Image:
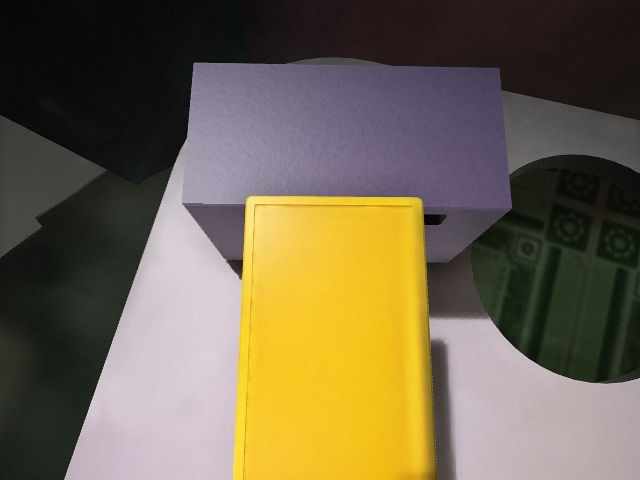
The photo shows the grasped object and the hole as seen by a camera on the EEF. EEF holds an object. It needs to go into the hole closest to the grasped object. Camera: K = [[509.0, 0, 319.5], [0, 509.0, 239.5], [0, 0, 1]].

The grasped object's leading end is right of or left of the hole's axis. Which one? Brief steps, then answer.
Leading end at (333, 197), hole at (360, 218)
Gap along the axis ≈ 2.0 mm
Pushed straight in, it lands at (333, 188)
Its miss has a component of 26.7 px left
Scale that way ≈ 4.15 px/mm
Offset = 26.7 / 4.15 = 6.4 mm
Final answer: left
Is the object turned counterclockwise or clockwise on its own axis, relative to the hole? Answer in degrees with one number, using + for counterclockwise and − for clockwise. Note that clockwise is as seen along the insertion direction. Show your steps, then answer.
Across its leading end, its midline runs from (246, 197) to (421, 196)
Matched to the hole, that would run from (246, 196) to (421, 198)
So it's rolled about 3° counterclockwise
Final answer: 3
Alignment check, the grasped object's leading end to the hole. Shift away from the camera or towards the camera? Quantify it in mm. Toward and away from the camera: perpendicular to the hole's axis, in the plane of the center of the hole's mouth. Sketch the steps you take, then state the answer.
Leading end at (333, 197), hole at (360, 218)
Gap along the axis ≈ 2.0 mm
Pushed straight in, it lands at (333, 188)
Its miss has a component of 30.3 px towards the camera
Scale that way ≈ 1.35 px/mm
Offset = 30.3 / 1.35 = 22.4 mm
Final answer: away, 22.4 mm
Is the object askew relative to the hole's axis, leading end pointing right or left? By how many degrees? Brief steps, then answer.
Leading end at (333, 197)
50 mm back along its center line: (333, 440)
If it were straight, that would be at (332, 440)
The difference has a component of 0.7 px right
At about 5.14 px/mm, that's 0.7 / 5.14 = 0.1 mm
Its back end leans asin(0.1 / 50) = 0° that way
Final answer: 0 degrees
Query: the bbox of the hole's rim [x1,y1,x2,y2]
[275, 211, 448, 225]
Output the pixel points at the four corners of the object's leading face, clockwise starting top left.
(244, 194), (423, 193), (420, 199), (248, 200)
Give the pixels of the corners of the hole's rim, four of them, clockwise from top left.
(275, 211), (448, 214), (440, 225), (278, 222)
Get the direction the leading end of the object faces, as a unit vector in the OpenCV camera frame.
[0.01, -0.97, 0.25]
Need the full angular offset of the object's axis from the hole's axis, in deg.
1 degree
